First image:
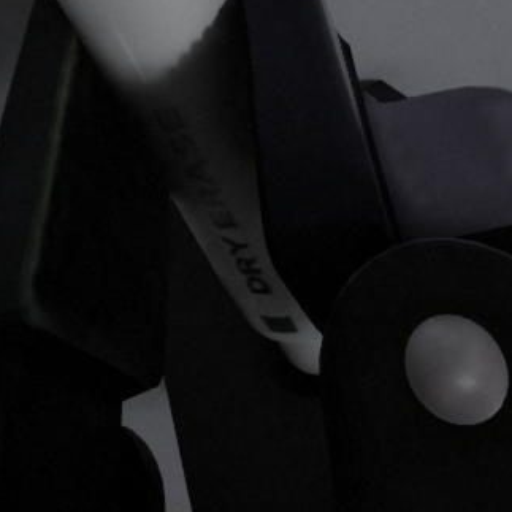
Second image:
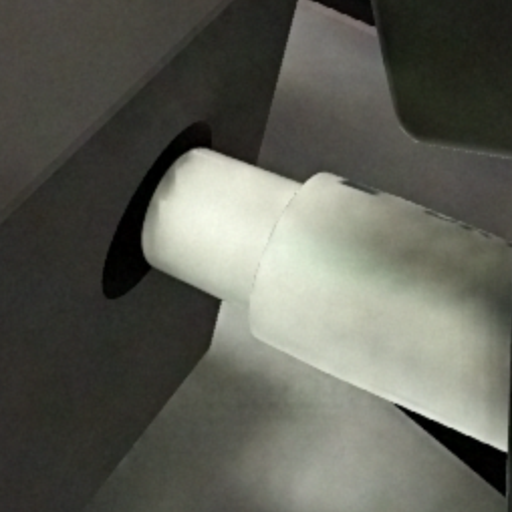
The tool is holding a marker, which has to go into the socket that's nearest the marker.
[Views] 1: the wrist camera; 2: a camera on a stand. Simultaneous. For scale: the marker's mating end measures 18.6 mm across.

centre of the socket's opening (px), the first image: (321, 327)
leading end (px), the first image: (321, 330)
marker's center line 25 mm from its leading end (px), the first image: (274, 228)
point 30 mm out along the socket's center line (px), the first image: (248, 185)
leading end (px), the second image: (172, 204)
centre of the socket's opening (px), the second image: (158, 210)
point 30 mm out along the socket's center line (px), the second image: (414, 345)
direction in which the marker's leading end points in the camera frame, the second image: [-0.90, -0.33, 0.28]
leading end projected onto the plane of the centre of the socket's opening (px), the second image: (162, 198)
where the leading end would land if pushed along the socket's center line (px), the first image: (324, 336)
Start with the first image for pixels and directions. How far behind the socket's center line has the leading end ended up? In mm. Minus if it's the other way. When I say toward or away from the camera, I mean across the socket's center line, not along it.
-2
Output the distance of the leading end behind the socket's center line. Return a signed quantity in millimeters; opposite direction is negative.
-2
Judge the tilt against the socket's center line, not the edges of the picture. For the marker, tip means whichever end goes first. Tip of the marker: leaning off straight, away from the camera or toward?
Away
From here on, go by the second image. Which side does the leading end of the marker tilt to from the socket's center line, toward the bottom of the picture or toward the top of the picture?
down
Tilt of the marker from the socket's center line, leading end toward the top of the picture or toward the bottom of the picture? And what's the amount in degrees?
5° down
